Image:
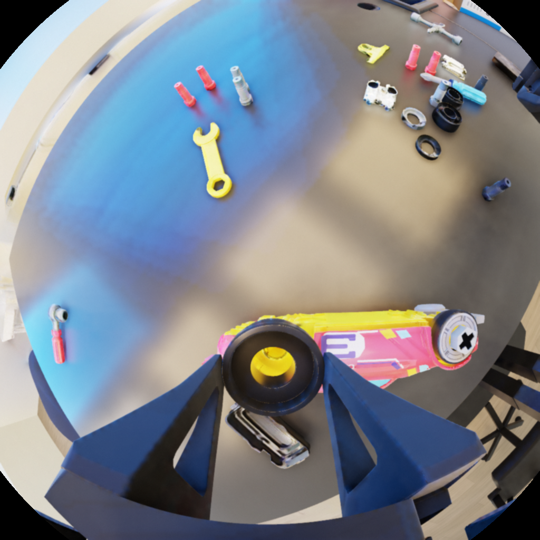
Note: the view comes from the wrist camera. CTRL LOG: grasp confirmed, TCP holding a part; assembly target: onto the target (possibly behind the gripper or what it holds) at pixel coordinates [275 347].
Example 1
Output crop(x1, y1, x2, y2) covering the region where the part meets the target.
crop(190, 280, 330, 420)
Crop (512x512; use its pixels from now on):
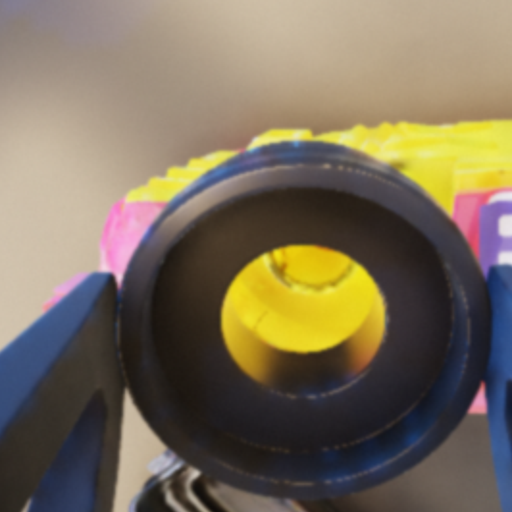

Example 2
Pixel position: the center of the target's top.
(310, 246)

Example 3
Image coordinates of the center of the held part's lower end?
(302, 285)

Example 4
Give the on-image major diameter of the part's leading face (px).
299

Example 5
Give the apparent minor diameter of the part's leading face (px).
277

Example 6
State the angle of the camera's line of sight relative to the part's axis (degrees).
19

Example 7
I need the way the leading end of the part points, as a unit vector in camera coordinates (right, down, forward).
[0.01, 0.05, 1.00]

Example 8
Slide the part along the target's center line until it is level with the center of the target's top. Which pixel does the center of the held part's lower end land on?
(342, 224)

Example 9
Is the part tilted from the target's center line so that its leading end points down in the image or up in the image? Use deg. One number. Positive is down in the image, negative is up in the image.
-1

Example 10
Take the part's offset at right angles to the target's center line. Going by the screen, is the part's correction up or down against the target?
The correction is down on the screen.

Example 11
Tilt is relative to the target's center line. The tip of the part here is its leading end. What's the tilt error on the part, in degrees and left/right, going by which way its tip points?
11° left

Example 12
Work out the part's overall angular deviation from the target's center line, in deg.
11
